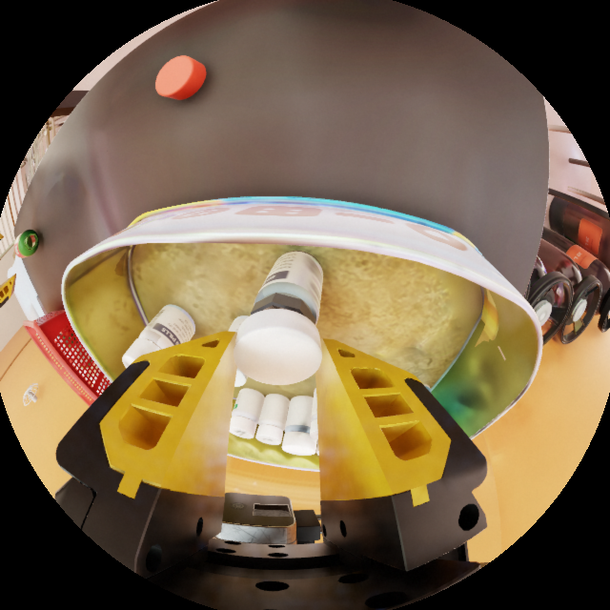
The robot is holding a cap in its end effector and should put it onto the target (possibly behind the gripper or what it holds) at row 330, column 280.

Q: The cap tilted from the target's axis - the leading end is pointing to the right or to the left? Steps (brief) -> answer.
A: Leading end at x=278, y=340
10 mm back along its center line: x=277, y=360
If it were straight, that would be at x=272, y=359
The difference has a component of 4.7 px to the right
At about 2.72 px/mm, that's 4.7 / 2.72 = 1.7 mm
Its rear end leans asin(1.7 / 10) = 10° that way, so its leading end points to the left
=> Left
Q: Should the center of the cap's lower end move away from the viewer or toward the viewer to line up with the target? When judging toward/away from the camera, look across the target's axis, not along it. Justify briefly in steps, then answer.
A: Leading end at x=278, y=340, target at x=280, y=330
Gap along the axis ≈ 3.9 mm
Pushed straight on, it lands at x=280, y=334
Its miss has a component of 3.7 px away from the viewer
Scale that way ≈ 1.73 px/mm
Offset = 3.7 / 1.73 = 2.1 mm
=> Toward
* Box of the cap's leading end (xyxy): [237, 308, 319, 365]
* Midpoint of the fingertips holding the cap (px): x=278, y=344
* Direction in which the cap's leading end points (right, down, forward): [-0.06, -0.59, 0.80]
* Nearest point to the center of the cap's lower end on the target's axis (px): x=278, y=337
